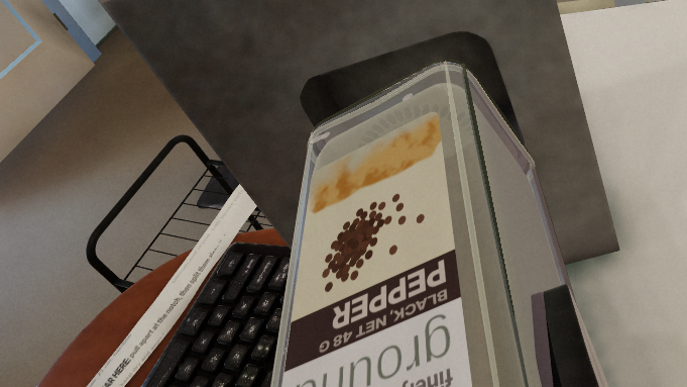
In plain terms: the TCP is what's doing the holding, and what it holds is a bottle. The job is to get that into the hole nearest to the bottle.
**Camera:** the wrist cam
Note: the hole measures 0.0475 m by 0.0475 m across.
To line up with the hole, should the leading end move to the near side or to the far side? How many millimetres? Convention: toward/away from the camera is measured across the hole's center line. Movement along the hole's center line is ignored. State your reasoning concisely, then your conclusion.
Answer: Leading end at (423, 147), hole at (417, 125)
Gap along the axis ≈ 7.6 mm
Pushed straight in, it lands at (421, 125)
Its miss has a component of 0.5 px to the far side
Scale that way ≈ 2.96 px/mm
Offset = 0.5 / 2.96 = 0.2 mm
Answer: Near side, 0.2 mm

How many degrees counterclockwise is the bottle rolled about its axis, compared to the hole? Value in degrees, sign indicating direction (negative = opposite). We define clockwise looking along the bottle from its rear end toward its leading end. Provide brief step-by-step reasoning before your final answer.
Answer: Across its leading end, its midline runs from (350, 183) to (500, 108)
Matched to the hole, that would run from (341, 172) to (507, 121)
So it's rolled about 12° counterclockwise
Answer: +12

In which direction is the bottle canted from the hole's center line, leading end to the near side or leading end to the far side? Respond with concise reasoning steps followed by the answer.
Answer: If it were straight, the bottle would be seen about 46° from end-on
It's seen about 42° from end-on
Its rear end leans 46 - 42 = 4° to the near side, so its leading end points to the far side
Answer: Far side

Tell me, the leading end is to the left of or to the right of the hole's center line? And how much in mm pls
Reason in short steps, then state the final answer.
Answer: Leading end at (423, 147), hole at (417, 125)
Gap along the axis ≈ 7.6 mm
Pushed straight in, it lands at (421, 125)
Its miss has a component of 3.5 px right
Scale that way ≈ 4.01 px/mm
Offset = 3.5 / 4.01 = 0.9 mm
Answer: Right, 0.9 mm

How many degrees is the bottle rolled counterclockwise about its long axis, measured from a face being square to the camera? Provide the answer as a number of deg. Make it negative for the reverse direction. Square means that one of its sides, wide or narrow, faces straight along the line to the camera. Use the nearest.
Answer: +27

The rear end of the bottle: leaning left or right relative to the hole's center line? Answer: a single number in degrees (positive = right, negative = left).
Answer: 0

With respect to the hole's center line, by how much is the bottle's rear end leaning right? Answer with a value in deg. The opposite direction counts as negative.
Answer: 0
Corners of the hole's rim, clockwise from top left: (287, 84), (483, 22), (531, 160), (364, 208)
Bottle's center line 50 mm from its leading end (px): (440, 351)
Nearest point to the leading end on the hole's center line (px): (419, 147)
